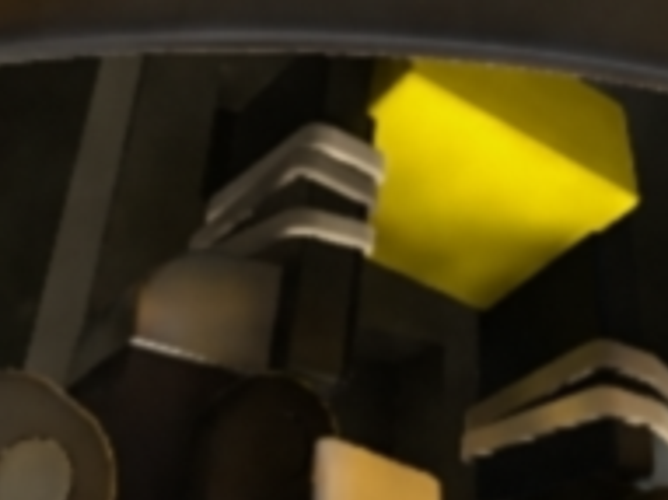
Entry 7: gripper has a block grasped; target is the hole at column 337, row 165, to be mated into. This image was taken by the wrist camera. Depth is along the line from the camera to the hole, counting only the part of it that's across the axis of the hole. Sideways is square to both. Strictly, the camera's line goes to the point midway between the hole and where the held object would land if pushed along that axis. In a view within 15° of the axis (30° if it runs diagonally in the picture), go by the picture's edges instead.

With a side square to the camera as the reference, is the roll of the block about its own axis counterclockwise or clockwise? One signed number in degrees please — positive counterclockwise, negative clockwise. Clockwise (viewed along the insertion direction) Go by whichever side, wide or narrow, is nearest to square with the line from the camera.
36
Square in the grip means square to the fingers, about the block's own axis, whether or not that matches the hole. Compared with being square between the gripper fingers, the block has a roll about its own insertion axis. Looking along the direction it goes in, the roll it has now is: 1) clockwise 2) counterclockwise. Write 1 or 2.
1
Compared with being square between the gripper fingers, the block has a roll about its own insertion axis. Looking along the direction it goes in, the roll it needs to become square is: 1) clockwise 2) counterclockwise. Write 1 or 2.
2
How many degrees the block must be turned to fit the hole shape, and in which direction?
7° counterclockwise
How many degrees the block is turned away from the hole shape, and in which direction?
7° clockwise
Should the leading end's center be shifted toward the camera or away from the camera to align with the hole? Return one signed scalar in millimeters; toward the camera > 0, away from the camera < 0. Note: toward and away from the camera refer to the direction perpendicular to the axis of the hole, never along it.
-8
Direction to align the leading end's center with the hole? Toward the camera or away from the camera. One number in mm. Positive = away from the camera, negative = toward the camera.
8
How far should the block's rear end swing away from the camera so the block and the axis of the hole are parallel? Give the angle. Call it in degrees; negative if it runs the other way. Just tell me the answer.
-15
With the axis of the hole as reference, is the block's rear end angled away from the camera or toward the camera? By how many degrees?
15° away
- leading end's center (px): [383, 214]
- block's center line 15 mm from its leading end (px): [459, 151]
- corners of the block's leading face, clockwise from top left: [279, 113], [483, 216], [486, 315], [262, 213]
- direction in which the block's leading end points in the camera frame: [-0.61, 0.59, 0.53]
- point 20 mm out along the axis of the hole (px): [409, 111]
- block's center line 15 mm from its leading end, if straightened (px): [447, 174]
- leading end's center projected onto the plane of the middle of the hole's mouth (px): [330, 247]
